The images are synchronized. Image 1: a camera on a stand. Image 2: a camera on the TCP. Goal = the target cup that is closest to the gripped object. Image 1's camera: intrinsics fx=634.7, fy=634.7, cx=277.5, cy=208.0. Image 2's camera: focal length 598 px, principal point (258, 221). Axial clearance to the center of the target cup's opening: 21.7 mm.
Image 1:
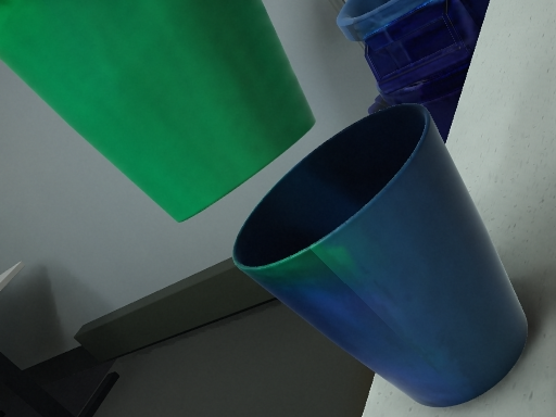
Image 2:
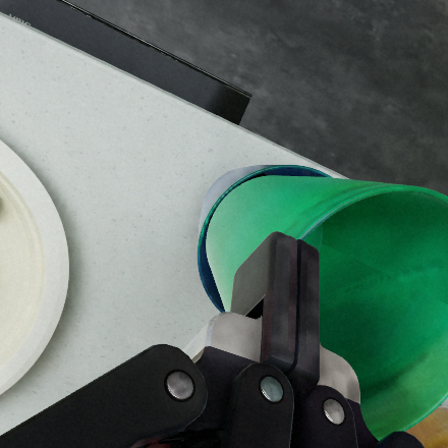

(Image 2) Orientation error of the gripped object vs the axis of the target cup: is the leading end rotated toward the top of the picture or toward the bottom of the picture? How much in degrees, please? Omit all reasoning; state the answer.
Up, 2 deg
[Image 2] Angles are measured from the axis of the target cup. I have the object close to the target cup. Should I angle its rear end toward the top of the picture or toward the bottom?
Top
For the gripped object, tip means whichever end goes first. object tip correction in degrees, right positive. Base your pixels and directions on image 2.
9
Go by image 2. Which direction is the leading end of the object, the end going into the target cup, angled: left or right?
left
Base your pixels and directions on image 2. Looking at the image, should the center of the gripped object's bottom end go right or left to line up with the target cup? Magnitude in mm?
Right, 14.1 mm
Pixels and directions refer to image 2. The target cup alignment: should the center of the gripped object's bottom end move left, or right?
Right
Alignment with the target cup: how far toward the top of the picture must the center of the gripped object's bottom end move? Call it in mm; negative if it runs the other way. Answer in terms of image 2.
-13.7
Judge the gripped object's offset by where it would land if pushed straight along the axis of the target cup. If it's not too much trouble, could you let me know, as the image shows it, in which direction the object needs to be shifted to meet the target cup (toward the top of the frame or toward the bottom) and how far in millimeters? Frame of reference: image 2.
Toward the bottom of the frame, 13.7 mm
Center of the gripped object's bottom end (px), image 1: (247, 171)
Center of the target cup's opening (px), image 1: (324, 181)
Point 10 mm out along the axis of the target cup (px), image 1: (305, 158)
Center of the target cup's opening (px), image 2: (285, 252)
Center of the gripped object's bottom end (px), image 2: (266, 237)
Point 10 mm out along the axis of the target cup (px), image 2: (291, 259)
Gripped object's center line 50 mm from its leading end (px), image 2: (326, 282)
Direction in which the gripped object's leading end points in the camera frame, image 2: [-0.38, -0.27, 0.88]
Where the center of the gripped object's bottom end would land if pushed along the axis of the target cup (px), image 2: (254, 224)
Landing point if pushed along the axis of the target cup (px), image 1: (291, 223)
